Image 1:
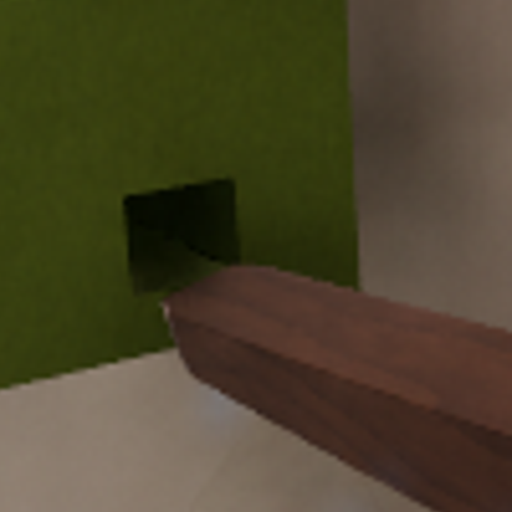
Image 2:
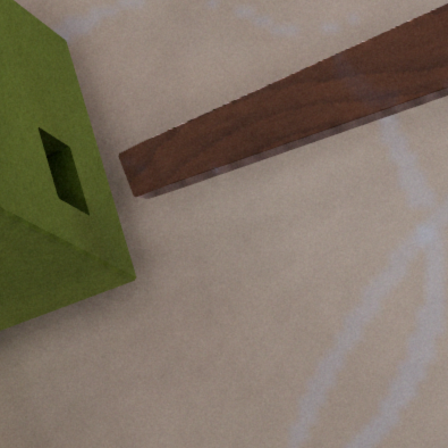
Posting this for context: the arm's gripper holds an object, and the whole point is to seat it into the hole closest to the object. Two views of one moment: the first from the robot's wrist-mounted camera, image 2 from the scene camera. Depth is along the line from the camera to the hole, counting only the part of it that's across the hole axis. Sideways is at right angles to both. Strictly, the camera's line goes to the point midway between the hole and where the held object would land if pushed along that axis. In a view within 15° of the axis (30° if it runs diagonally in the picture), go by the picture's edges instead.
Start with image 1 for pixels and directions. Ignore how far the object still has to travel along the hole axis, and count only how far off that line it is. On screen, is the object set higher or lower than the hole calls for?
lower
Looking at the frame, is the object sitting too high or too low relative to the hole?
Too low
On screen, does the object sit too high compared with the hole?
No
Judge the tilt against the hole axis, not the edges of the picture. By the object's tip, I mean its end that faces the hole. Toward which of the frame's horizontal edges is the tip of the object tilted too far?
Toward the bottom edge
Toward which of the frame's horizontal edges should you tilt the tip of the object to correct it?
Toward the top edge
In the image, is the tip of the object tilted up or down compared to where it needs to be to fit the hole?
down
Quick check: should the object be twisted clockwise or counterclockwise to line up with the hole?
clockwise
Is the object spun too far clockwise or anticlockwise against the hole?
anticlockwise
